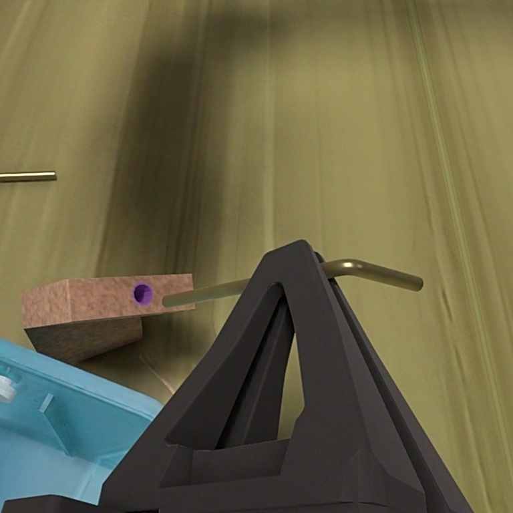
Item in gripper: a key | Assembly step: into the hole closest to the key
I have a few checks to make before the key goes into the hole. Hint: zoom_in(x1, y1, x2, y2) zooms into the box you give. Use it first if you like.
zoom_in(100, 210, 240, 350)
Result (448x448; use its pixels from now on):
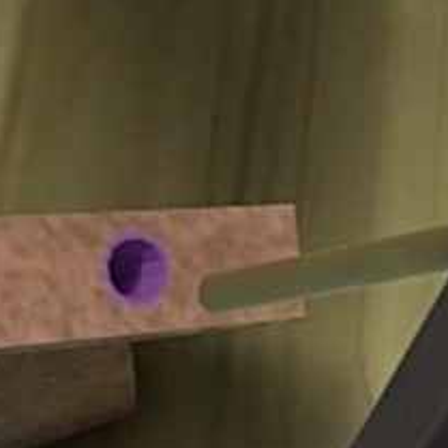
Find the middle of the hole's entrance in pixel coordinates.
(136, 269)
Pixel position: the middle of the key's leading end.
(213, 294)
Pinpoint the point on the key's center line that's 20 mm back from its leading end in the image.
(349, 267)
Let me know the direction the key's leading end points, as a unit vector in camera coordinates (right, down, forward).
[-0.78, 0.18, 0.60]
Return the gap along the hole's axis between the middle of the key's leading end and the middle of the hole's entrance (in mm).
14 mm
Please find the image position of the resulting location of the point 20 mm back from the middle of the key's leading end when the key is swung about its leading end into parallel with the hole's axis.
(326, 276)
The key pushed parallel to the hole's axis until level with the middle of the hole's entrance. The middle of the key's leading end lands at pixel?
(145, 304)
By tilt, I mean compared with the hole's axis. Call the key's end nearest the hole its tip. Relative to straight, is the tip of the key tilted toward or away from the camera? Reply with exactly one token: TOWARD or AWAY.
TOWARD
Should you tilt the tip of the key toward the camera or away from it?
away
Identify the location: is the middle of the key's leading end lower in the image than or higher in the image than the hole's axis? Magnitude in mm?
Lower, 4 mm
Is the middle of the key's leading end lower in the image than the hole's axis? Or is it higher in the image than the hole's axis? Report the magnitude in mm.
Lower, 4 mm
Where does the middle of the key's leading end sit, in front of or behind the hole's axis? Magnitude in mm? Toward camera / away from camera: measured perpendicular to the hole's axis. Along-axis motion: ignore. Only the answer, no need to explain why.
0 mm
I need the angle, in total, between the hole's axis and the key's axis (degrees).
9°
